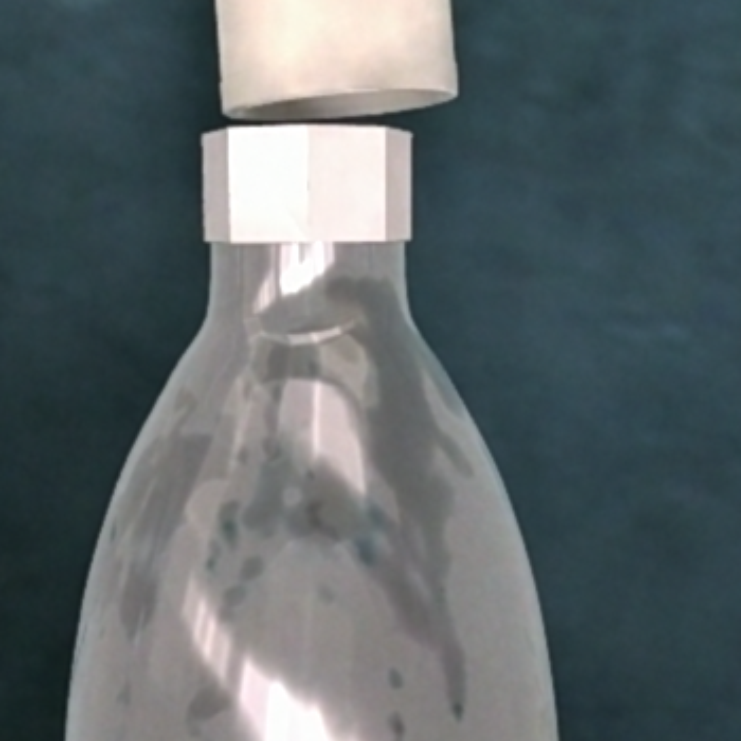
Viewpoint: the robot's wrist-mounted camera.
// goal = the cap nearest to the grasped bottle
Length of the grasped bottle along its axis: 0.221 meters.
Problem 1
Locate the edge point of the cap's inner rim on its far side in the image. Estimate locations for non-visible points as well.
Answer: (339, 116)

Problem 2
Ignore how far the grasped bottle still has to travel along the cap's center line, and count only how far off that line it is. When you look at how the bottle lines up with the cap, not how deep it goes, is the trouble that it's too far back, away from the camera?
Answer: No

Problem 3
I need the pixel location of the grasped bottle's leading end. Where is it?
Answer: (306, 132)

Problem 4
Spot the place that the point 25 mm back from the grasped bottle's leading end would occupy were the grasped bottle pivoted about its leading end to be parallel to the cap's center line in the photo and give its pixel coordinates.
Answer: (321, 326)

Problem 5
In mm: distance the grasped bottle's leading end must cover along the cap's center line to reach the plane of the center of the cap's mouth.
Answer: 4.2 mm

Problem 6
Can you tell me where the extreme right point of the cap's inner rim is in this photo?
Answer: (442, 97)

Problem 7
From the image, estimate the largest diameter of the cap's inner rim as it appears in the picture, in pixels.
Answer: 204

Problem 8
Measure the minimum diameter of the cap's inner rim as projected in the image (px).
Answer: 22

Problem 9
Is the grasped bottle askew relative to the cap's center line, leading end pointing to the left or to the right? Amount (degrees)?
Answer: 4 degrees right

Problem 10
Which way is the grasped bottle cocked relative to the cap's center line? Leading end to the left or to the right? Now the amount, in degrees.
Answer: 4 degrees right

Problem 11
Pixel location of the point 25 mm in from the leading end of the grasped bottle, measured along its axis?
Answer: (308, 326)

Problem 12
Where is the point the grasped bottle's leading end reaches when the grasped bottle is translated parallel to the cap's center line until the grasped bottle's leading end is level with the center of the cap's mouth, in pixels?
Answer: (304, 99)

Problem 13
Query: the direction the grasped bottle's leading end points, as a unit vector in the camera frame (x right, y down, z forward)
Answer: [-0.01, -0.99, -0.14]

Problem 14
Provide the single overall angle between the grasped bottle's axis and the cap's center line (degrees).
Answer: 4
